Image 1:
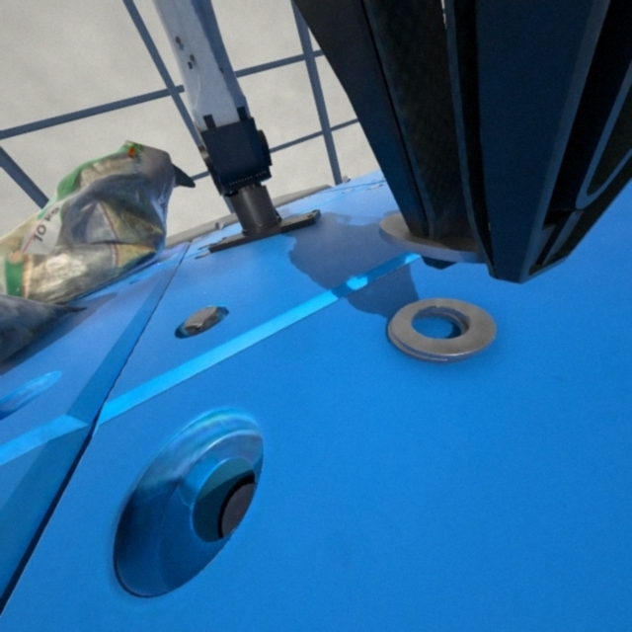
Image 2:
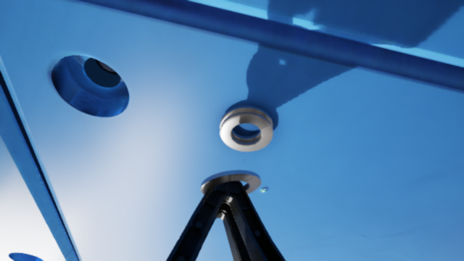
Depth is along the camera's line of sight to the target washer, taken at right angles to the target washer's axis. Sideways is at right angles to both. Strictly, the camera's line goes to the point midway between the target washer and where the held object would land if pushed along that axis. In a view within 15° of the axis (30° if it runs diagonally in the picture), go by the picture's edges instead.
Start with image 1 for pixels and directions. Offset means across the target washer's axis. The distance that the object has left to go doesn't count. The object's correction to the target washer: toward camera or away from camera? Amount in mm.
Away from camera, 7.5 mm.

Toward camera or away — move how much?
7.5 mm away from the camera.

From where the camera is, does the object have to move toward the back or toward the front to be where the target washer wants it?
back

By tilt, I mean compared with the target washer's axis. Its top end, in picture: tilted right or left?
right

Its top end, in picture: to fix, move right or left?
left
